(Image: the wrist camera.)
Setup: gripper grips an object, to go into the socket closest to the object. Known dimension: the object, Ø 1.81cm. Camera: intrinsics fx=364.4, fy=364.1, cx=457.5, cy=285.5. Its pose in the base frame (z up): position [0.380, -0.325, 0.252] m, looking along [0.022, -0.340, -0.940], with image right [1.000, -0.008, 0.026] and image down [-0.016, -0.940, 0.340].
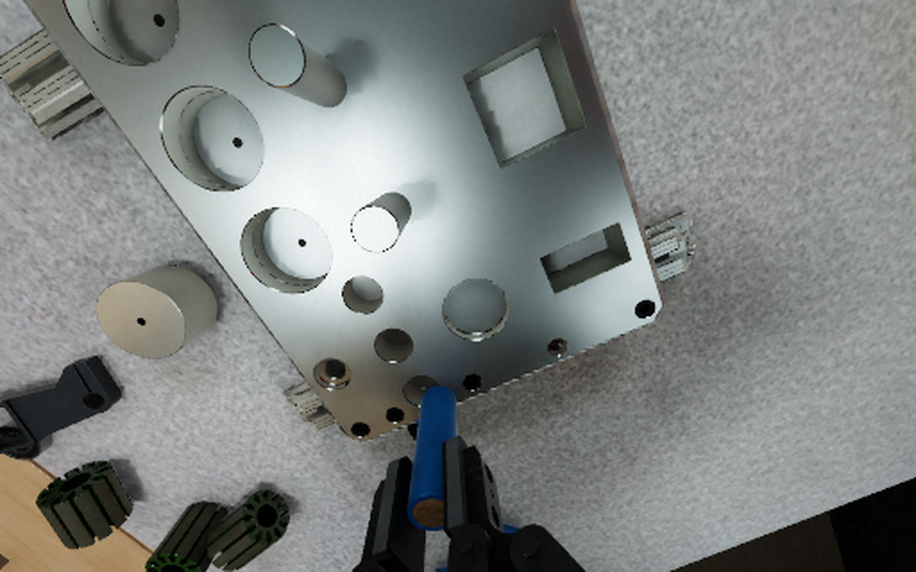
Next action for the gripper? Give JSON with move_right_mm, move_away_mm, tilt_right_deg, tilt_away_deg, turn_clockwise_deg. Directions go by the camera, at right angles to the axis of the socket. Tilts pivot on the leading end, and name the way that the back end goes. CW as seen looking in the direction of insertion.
{"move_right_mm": -9.2, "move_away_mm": -3.3, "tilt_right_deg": 1, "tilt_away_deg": 0, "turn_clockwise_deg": 0}
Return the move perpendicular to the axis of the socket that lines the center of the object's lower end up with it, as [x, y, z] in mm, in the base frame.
[-8.8, 4.2, 0.0]
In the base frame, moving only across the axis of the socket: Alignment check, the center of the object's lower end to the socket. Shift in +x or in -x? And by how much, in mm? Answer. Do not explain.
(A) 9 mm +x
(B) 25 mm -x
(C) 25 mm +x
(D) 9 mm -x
D
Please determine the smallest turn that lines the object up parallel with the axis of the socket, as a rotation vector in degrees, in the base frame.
[0, 1, 0]
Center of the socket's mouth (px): [421, 391]
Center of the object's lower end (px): [439, 399]
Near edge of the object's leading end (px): [440, 385]
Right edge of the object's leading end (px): [456, 401]
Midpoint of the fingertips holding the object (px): [434, 477]
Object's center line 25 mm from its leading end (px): [437, 434]
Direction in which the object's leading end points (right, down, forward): [-0.01, -0.34, 0.94]
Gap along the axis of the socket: 2 mm
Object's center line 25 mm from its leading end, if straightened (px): [437, 434]
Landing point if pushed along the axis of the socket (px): [439, 397]
